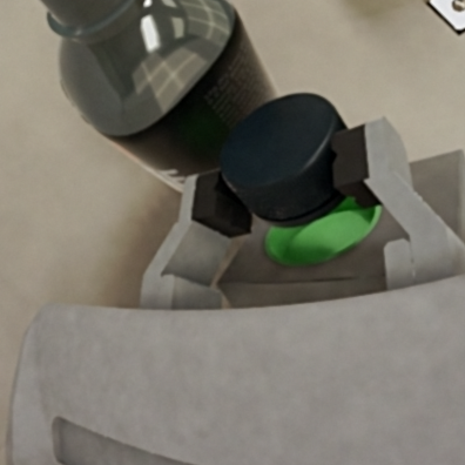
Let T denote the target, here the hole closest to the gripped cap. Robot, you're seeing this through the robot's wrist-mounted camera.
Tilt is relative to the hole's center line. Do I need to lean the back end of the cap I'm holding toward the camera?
No.
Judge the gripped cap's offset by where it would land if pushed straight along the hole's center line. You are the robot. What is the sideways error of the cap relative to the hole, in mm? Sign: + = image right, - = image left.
+2 mm
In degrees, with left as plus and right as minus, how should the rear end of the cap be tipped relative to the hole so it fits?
-7°
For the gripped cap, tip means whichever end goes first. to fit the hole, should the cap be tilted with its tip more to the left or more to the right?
left
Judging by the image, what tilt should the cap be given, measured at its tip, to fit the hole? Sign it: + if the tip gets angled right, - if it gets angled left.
-7°
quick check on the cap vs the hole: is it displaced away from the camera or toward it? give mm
toward the camera, 19 mm
